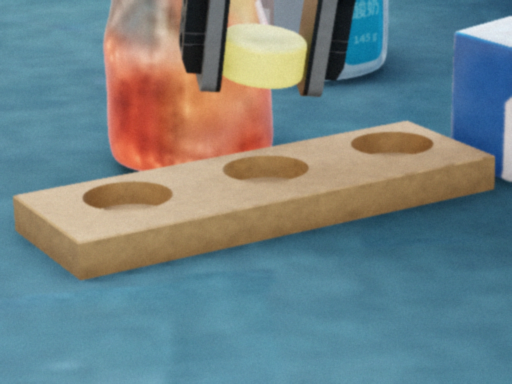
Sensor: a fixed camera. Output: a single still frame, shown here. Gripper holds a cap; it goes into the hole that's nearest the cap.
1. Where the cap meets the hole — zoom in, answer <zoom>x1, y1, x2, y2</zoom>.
<zoom>160, 0, 410, 250</zoom>
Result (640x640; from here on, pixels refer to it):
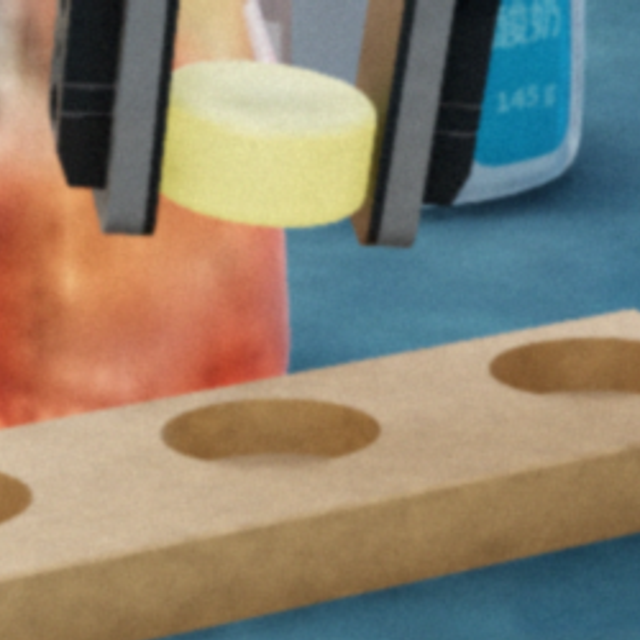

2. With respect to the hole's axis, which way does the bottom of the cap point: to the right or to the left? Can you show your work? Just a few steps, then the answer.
Bottom at x=255, y=190
10 mm back along its center line: x=264, y=120
If it were straight, that would be at x=253, y=117
The difference has a component of 11.0 px to the right
At about 7.51 px/mm, that's 11.0 / 7.51 = 1.5 mm
Its top leans asin(1.5 / 10) = 9° that way, so its bottom points to the left
Answer: Left

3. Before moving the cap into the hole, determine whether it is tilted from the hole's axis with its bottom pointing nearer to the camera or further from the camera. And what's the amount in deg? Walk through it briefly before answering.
Bottom at x=255, y=190
10 mm back along its center line: x=264, y=120
If it were straight, that would be at x=253, y=117
The difference has a component of 1.6 px nearer to the camera
At about 1.76 px/mm, that's 1.6 / 1.76 = 0.9 mm
Its top leans asin(0.9 / 10) = 5° that way, so its bottom points further from the camera
Answer: Further, 5 deg

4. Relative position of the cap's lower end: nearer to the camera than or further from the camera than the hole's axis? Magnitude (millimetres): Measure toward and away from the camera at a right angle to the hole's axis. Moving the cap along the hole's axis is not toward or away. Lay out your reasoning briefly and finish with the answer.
Bottom at x=255, y=190, hole at x=270, y=431
Gap along the axis ≈ 35.2 mm
Pushed straight in, it lands at x=260, y=440
Its miss has a component of 9.2 px nearer to the camera
Scale that way ≈ 2.24 px/mm
Offset = 9.2 / 2.24 = 4.1 mm
Answer: Nearer, 4.1 mm

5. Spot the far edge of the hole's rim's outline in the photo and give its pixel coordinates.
x=269, y=398

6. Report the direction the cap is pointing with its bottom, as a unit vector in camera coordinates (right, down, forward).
[-0.13, 0.91, 0.40]

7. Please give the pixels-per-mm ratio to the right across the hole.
7.3

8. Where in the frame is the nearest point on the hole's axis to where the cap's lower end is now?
x=265, y=182
